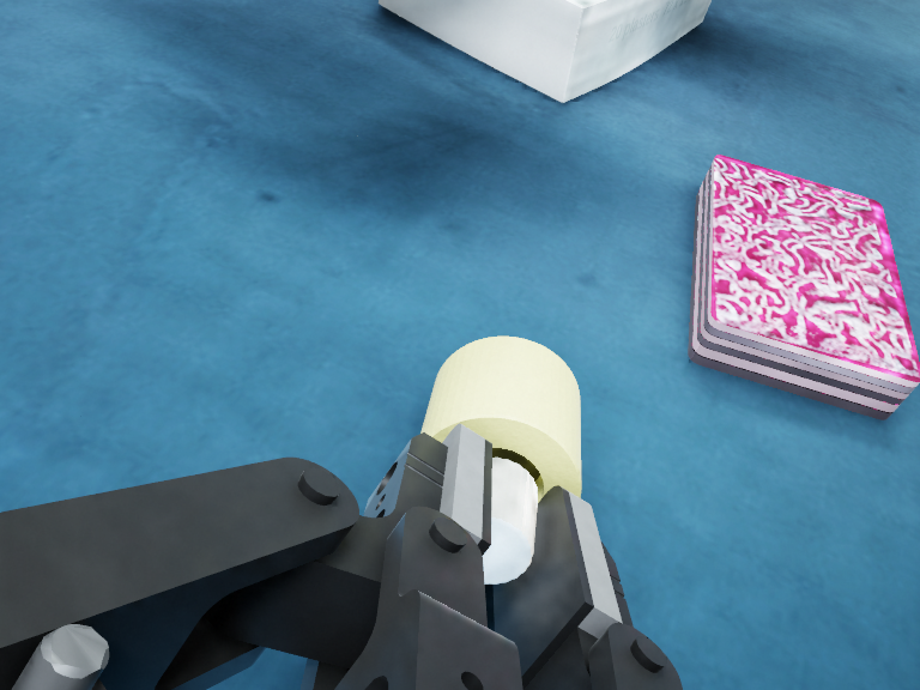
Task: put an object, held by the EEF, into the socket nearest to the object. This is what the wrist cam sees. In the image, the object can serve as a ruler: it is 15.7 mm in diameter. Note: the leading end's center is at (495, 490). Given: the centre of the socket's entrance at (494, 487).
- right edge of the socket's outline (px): (543, 494)
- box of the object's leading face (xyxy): [453, 456, 538, 523]
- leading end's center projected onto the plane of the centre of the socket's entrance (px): (497, 476)
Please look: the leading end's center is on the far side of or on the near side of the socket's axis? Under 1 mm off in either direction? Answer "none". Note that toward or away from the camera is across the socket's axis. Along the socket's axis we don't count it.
near side
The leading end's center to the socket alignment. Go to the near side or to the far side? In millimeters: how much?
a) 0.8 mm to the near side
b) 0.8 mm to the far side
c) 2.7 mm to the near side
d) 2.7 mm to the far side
d
